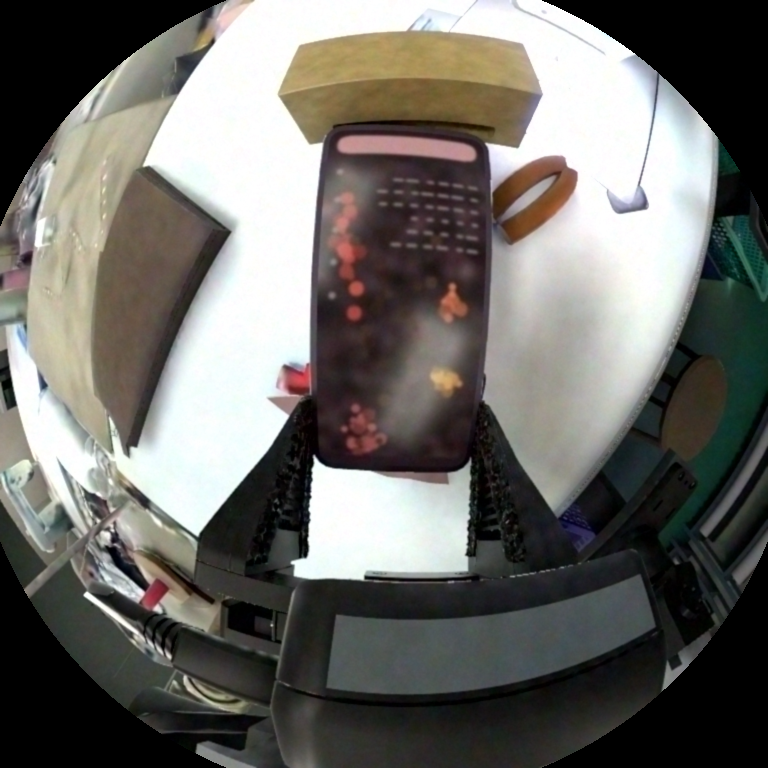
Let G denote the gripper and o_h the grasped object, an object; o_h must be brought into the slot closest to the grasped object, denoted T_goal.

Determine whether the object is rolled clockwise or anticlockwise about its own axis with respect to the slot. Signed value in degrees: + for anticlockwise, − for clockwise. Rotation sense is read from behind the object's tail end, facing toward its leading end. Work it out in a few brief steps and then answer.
Across its leading end, its midline runs from (336, 128) to (477, 137)
Matched to the slot, that would run from (338, 132) to (478, 133)
So it's rolled about 7° clockwise
Final answer: -7
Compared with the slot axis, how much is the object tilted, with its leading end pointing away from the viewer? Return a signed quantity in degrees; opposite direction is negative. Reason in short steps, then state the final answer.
If it were straight, the object would be seen about 46° from end-on
It's seen about 53° from end-on
Its tail end leans 53 - 46 = 7° away from the viewer, so its leading end points toward the viewer
Final answer: -7
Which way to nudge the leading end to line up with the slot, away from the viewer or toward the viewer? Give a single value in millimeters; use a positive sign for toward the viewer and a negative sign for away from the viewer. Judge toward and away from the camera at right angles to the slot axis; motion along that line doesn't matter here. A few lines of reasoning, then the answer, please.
Leading end at (407, 128), slot at (413, 126)
Gap along the axis ≈ 4.4 mm
Pushed straight in, it lands at (407, 122)
Its miss has a component of 3.4 px toward the viewer
Scale that way ≈ 1.3 px/mm
Offset = 3.4 / 1.3 = 2.6 mm
Final answer: -2.6
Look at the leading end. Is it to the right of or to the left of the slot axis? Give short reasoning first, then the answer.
Leading end at (407, 128), slot at (413, 126)
Gap along the axis ≈ 4.4 mm
Pushed straight in, it lands at (407, 122)
Its miss has a component of 5.5 px to the left
Scale that way ≈ 2.13 px/mm
Offset = 5.5 / 2.13 = 2.6 mm
Final answer: Left
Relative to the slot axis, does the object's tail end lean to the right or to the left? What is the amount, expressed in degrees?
Right, 1°
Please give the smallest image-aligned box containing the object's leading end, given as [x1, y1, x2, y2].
[335, 123, 476, 139]
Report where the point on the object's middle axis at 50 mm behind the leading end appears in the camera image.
(404, 220)
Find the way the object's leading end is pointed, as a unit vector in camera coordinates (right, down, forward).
[0.04, -0.97, -0.25]
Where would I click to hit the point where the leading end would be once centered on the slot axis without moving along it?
(413, 132)
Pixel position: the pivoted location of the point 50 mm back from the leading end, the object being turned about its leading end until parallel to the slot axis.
(403, 215)
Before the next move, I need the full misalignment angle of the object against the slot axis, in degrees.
7°
